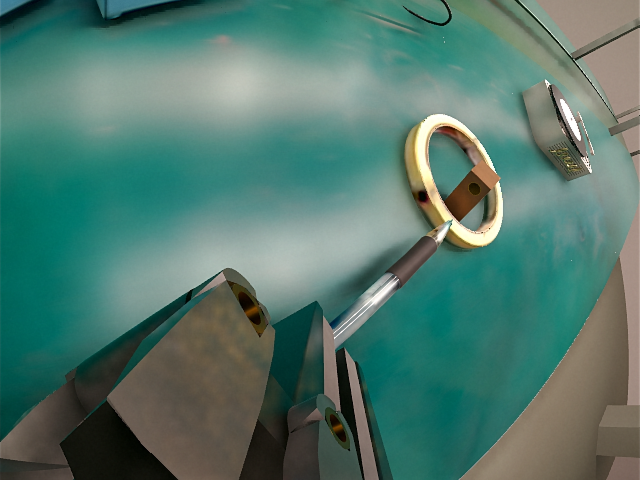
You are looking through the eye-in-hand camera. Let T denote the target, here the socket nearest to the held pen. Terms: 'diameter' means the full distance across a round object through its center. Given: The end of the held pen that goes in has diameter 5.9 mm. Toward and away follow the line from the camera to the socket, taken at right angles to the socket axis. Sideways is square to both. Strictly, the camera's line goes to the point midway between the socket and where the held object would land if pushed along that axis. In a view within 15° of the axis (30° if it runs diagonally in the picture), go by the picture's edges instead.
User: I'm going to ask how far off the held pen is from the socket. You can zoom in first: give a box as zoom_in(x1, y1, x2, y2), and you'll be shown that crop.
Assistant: zoom_in(410, 170, 510, 270)
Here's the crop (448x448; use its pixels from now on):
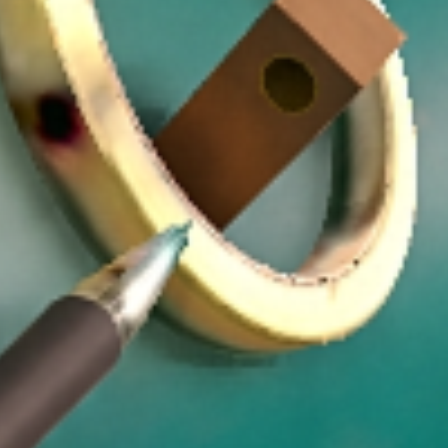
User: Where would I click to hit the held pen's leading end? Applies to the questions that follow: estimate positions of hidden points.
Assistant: (190, 222)
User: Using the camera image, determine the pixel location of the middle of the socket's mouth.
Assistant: (288, 84)
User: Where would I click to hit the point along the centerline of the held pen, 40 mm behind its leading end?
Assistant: (17, 400)
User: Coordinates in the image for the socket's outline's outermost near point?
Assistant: (305, 66)
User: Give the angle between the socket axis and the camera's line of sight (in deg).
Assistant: 32.1 deg
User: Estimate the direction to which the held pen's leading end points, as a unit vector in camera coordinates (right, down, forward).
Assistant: [0.70, -0.48, 0.53]
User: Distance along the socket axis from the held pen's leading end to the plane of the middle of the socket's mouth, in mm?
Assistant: 24 mm
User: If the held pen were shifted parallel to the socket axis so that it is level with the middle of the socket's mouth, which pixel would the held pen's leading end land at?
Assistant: (269, 139)
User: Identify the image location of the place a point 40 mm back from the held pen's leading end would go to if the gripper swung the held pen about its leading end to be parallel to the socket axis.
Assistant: (13, 402)
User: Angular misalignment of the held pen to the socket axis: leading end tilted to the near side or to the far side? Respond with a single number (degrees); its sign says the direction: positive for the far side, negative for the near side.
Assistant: 0.9
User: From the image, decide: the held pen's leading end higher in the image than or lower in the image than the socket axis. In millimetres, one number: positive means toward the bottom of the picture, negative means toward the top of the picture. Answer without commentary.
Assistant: 3
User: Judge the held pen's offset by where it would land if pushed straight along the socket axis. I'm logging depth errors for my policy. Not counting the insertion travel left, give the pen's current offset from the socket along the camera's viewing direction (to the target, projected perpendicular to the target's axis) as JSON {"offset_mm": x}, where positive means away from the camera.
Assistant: {"offset_mm": 8}
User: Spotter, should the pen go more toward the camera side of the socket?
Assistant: Yes
